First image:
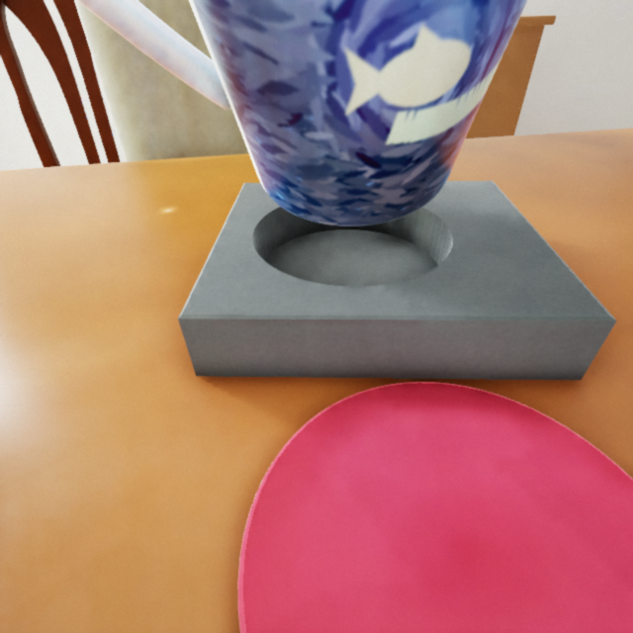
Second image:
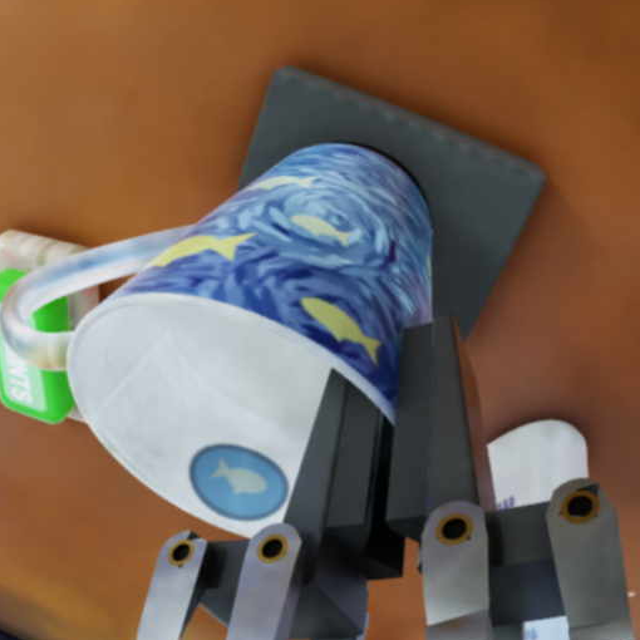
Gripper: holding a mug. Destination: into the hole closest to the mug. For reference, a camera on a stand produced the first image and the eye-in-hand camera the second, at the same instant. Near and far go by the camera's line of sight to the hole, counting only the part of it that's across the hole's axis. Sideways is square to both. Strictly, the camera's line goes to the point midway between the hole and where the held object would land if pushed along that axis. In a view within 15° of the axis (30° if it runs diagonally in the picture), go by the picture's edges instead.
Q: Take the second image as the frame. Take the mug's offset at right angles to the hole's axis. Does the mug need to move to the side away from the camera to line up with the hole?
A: Yes

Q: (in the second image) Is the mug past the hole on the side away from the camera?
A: No

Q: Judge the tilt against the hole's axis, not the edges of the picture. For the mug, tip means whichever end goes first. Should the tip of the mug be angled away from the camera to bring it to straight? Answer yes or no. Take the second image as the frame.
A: yes

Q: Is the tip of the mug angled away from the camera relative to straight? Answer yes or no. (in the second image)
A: no
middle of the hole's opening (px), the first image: x=350, y=230
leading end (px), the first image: x=351, y=168
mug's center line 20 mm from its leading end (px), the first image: x=353, y=110
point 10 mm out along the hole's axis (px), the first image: x=352, y=204
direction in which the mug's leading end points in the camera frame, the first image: [0.05, 0.59, 0.80]
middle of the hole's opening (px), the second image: x=345, y=226
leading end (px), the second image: x=346, y=219
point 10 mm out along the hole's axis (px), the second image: x=341, y=235
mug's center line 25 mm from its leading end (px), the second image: x=326, y=257
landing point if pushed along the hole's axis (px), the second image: x=354, y=204
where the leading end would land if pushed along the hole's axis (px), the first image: x=350, y=218

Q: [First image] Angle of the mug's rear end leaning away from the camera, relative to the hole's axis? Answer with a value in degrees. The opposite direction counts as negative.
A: -14

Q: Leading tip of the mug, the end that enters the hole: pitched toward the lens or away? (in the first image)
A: Away

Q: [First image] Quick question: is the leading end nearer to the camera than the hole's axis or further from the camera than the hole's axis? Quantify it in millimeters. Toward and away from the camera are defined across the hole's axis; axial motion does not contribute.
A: further, 10.3 mm

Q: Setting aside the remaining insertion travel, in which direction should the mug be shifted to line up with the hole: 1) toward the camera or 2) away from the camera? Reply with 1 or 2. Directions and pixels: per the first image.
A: 1
